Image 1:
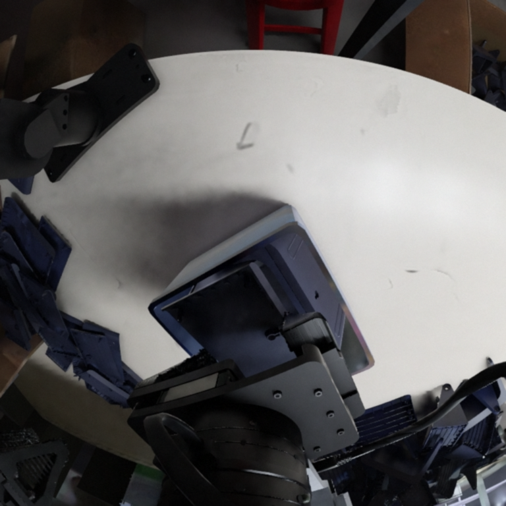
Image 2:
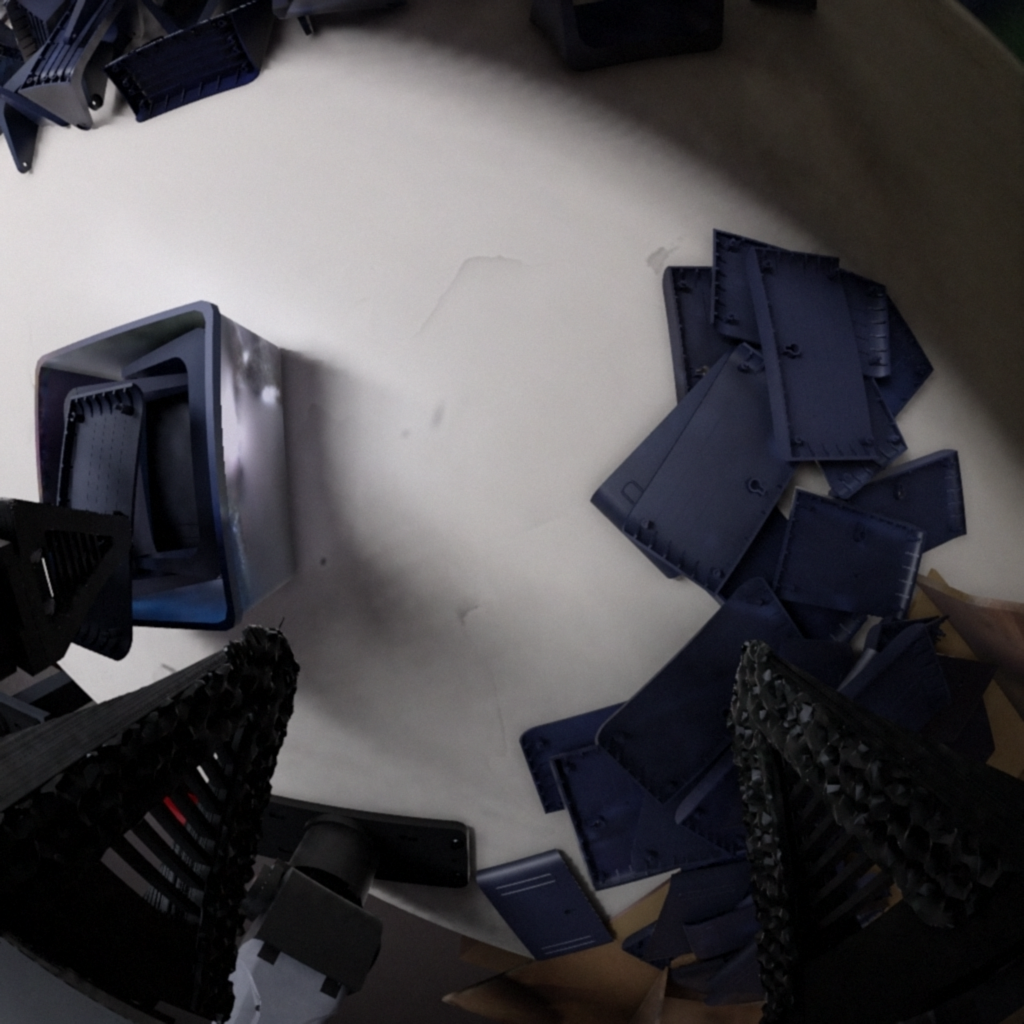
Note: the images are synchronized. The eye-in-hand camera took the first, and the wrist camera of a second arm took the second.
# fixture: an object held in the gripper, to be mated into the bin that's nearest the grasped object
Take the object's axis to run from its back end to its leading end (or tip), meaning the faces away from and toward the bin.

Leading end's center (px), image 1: (251, 339)
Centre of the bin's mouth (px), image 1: (266, 343)
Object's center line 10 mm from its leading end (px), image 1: (252, 348)
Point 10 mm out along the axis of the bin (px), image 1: (265, 351)
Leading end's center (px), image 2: (97, 519)
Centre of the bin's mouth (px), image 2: (112, 477)
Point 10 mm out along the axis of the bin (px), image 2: (100, 478)
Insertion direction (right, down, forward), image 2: [0.02, -0.10, 0.99]
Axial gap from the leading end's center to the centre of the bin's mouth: 0.0154 m
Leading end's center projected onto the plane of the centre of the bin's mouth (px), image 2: (116, 516)
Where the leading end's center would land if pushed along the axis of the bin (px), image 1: (253, 327)

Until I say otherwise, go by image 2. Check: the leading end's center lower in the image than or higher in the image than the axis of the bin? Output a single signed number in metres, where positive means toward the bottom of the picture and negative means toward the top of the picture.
0.0218

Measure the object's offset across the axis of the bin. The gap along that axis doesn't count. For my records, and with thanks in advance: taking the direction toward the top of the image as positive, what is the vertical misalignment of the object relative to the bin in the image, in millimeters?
-21.8 mm

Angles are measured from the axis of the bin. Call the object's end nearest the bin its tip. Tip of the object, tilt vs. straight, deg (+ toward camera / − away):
9°

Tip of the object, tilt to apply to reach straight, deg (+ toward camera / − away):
-9°

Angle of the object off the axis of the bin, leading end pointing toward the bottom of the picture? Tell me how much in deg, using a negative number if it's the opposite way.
10

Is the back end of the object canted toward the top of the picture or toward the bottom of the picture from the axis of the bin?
Up

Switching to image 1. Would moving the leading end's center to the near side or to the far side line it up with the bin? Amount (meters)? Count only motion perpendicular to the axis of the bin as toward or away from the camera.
Far side, 0.0173 m

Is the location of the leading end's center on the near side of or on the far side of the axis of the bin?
Near side
